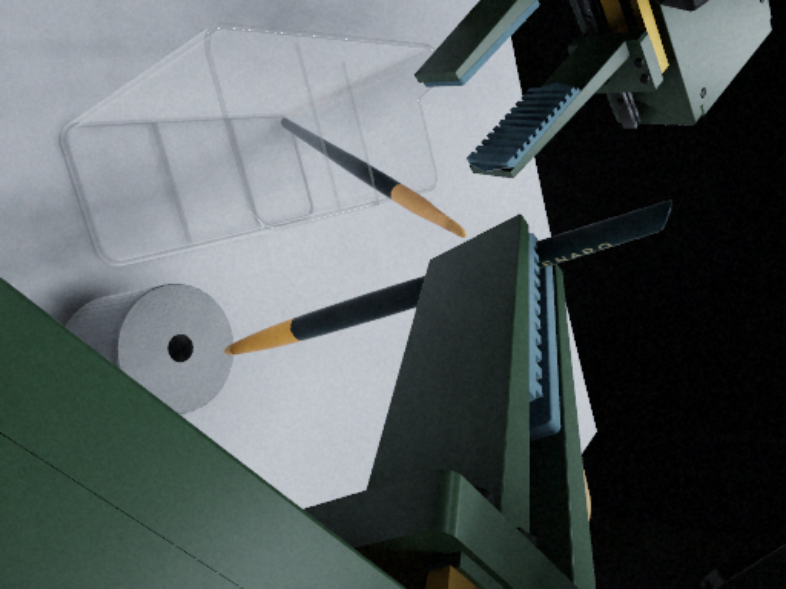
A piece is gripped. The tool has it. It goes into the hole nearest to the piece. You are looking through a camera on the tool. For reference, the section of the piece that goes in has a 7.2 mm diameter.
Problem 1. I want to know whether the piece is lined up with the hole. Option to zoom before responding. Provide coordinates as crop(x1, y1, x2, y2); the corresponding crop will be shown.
crop(140, 280, 300, 440)
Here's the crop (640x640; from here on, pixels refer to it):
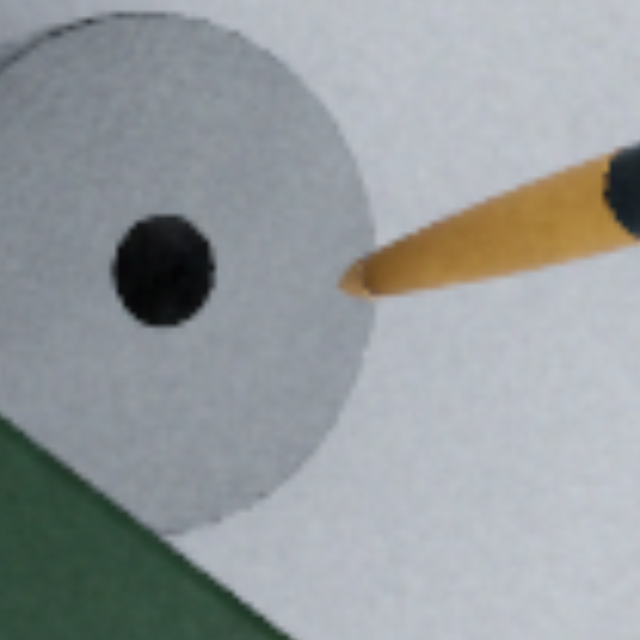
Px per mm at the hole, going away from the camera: 10.1
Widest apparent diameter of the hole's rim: 113 px
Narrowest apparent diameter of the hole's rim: 101 px
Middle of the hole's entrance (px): (164, 271)
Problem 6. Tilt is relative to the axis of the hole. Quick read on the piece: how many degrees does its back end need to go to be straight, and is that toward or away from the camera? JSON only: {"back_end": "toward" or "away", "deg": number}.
{"back_end": "away", "deg": 3}
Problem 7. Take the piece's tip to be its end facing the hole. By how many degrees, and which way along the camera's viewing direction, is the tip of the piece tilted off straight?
3° away from the camera
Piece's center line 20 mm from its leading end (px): (472, 245)
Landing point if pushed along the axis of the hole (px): (219, 295)
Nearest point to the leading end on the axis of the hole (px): (281, 261)
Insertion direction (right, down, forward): [-0.78, 0.10, 0.62]
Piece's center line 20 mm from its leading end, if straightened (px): (486, 277)
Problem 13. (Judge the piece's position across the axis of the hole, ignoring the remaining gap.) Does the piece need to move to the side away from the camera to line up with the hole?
No
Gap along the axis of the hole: 18 mm
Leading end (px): (337, 287)
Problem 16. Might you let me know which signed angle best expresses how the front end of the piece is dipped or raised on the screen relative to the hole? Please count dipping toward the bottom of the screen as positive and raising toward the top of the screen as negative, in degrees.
+8°
